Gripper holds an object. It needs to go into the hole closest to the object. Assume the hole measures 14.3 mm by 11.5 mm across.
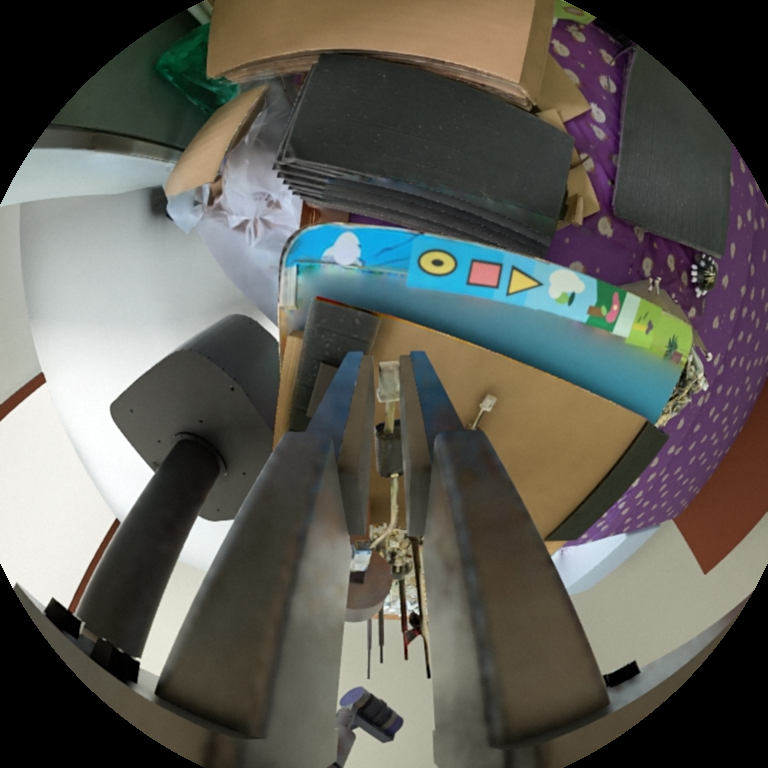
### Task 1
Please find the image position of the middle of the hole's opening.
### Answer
[355, 576]

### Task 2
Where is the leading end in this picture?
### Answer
[356, 565]

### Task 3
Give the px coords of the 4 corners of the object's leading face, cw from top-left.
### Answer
[346, 560], [364, 558], [367, 570], [349, 572]

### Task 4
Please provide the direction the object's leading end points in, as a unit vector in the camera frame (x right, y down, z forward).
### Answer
[-0.16, 0.86, 0.49]

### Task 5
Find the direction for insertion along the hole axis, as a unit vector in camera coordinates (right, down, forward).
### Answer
[-0.14, 0.86, 0.49]

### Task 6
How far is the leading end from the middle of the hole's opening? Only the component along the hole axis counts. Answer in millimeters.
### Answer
27.1 mm

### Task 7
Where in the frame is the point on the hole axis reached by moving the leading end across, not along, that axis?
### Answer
[358, 561]

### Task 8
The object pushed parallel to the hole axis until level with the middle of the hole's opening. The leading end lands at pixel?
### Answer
[354, 580]

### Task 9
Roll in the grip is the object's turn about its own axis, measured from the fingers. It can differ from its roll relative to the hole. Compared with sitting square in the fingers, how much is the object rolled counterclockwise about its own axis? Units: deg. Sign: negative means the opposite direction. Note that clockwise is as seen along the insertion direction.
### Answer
14.3

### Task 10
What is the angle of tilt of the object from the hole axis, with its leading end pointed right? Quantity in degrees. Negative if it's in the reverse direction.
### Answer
-0.9

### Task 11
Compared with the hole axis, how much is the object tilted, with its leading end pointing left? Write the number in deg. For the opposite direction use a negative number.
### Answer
0.9

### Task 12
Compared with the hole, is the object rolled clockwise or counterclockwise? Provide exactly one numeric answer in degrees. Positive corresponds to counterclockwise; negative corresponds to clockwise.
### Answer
15.6

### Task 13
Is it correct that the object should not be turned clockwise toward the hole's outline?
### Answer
No

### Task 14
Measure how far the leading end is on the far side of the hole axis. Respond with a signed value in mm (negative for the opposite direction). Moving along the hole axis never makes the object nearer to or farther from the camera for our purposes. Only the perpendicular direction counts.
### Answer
-3.4
